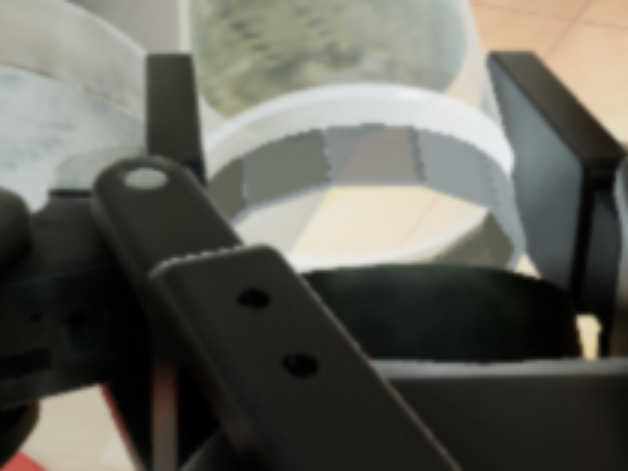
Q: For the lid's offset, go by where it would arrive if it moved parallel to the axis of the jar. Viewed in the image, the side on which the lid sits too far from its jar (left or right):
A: Right
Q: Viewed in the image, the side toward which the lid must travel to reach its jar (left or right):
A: Left
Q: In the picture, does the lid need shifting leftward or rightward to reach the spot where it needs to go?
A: It needs shifting leftward.
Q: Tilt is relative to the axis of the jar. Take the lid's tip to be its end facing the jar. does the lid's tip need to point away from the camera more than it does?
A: yes
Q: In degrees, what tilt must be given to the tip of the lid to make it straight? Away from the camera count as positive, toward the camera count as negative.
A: +11.8°
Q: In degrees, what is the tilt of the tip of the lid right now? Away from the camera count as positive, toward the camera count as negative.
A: -11.8°
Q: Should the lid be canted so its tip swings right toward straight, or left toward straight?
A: Left
